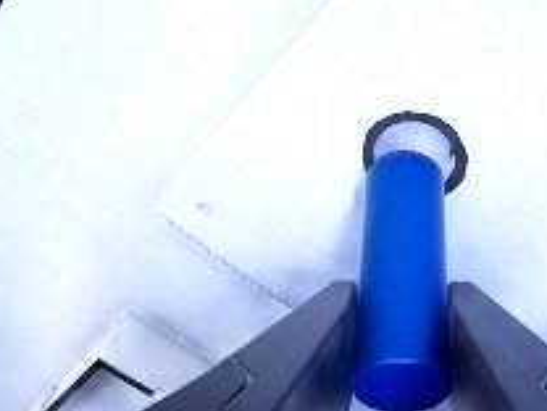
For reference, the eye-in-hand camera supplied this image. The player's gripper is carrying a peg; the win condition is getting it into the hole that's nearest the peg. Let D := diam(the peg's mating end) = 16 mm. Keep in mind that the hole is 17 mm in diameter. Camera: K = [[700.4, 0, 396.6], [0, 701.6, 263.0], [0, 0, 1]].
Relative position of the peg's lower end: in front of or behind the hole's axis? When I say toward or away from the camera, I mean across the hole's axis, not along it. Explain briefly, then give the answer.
Leading end at (404, 179), hole at (413, 159)
Gap along the axis ≈ 5.0 mm
Pushed straight in, it lands at (407, 166)
Its miss has a component of 8.9 px away from the viewer
Scale that way ≈ 4.12 px/mm
Offset = 8.9 / 4.12 = 2.2 mm
Final answer: behind
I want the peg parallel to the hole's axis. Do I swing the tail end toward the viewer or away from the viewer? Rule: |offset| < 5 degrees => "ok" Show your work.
If it were straight, the peg would be seen about 34° from end-on
It's seen about 41° from end-on
Its tail end leans 41 - 34 = 7° away from the viewer, so its leading end points toward the viewer
Final answer: toward
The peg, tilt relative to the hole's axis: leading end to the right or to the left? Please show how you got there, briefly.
Leading end at (404, 179)
30 mm back along its center line: (403, 294)
If it were straight, that would be at (382, 275)
The difference has a component of 25.6 px to the right
At about 5.78 px/mm, that's 25.6 / 5.78 = 4.4 mm
Its tail end leans asin(4.4 / 30) = 8° that way, so its leading end points to the left
Final answer: left
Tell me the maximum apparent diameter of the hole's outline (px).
83 px
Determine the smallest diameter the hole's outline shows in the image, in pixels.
71 px
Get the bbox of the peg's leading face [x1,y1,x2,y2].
[365, 148, 443, 208]
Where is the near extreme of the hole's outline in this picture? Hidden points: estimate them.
(421, 122)
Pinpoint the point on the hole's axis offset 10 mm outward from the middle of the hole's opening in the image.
(407, 185)
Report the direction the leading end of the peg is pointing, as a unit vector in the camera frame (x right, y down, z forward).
[0.01, -0.75, 0.67]
